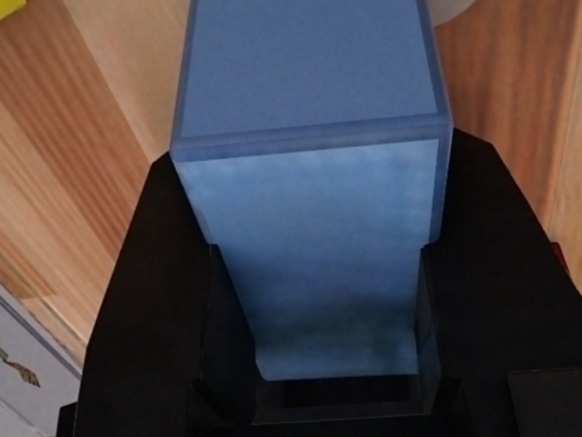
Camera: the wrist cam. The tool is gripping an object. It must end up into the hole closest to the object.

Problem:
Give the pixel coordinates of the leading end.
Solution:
x=338, y=307

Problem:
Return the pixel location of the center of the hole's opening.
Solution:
x=337, y=329

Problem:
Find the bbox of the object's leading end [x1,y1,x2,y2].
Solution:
[262, 238, 424, 383]

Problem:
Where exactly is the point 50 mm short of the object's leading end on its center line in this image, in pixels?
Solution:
x=314, y=109

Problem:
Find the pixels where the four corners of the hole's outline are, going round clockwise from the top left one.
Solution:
x=261, y=271, x=405, y=259, x=429, y=399, x=260, y=409

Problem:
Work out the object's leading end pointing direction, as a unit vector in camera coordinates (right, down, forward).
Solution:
[0.14, 0.57, 0.81]

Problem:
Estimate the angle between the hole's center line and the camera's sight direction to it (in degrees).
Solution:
31 degrees

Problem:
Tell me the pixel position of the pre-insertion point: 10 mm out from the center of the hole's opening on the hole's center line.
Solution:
x=334, y=301

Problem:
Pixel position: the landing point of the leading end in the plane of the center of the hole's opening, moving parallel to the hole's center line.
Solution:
x=339, y=323

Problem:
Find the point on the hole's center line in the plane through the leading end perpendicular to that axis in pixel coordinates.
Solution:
x=335, y=313

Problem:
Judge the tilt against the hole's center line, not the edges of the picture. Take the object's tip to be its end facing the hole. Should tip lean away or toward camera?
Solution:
toward

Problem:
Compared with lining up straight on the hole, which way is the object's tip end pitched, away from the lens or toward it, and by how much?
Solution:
Away from the lens, 4°

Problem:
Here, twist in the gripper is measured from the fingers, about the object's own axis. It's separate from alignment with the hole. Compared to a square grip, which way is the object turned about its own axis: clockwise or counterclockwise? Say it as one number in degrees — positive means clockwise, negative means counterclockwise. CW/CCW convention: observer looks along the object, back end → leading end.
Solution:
1

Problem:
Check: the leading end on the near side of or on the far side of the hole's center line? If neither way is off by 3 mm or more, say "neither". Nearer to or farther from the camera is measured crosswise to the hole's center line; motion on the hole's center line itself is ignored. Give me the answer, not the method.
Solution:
neither

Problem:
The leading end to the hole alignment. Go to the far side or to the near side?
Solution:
near side

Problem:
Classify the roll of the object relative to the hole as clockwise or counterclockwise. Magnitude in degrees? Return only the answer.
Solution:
clockwise, 1 degree

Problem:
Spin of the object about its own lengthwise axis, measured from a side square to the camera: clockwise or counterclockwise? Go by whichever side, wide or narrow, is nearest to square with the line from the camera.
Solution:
clockwise
